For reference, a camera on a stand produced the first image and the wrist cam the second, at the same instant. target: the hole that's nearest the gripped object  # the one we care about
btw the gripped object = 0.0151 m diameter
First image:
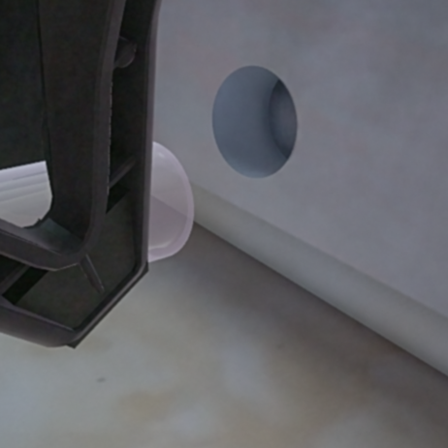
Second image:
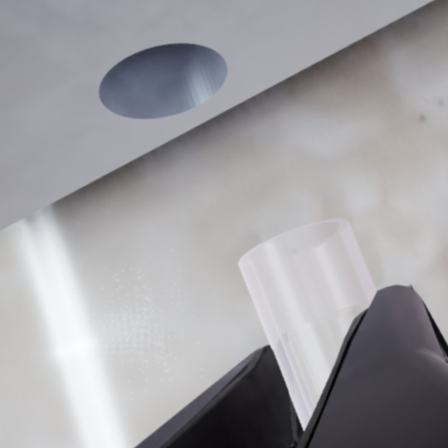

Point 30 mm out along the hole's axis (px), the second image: (236, 294)
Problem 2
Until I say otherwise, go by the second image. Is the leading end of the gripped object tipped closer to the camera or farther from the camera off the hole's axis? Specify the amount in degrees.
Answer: 4° closer
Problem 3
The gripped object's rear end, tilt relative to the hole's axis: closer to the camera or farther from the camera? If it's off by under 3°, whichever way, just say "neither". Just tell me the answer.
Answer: Farther
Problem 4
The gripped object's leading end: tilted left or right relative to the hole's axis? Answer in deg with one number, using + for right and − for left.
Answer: -1
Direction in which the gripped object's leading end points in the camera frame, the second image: [-0.37, -0.91, 0.16]
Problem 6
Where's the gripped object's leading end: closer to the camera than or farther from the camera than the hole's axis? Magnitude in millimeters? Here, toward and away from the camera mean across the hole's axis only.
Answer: 3 mm farther
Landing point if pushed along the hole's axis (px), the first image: (279, 177)
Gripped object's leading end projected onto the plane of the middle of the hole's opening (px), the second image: (233, 76)
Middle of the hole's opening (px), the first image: (253, 122)
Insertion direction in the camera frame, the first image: [0.65, -0.04, 0.76]
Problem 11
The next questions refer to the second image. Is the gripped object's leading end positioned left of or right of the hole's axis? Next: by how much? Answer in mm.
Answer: 9 mm right
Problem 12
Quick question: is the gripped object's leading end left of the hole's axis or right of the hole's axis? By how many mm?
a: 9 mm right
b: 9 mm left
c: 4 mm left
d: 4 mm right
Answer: a
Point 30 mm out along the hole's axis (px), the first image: (97, 138)
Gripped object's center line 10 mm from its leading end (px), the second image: (322, 315)
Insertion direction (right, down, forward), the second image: [-0.35, -0.91, 0.23]
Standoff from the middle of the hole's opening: 25 mm
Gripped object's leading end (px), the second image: (294, 243)
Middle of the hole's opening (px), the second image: (165, 83)
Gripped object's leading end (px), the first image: (153, 198)
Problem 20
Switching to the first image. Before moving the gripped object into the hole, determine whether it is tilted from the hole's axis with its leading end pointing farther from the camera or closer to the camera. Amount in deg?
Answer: 2° closer
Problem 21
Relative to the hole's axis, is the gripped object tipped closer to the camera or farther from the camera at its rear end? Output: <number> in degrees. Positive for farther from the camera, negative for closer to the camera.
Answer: 2
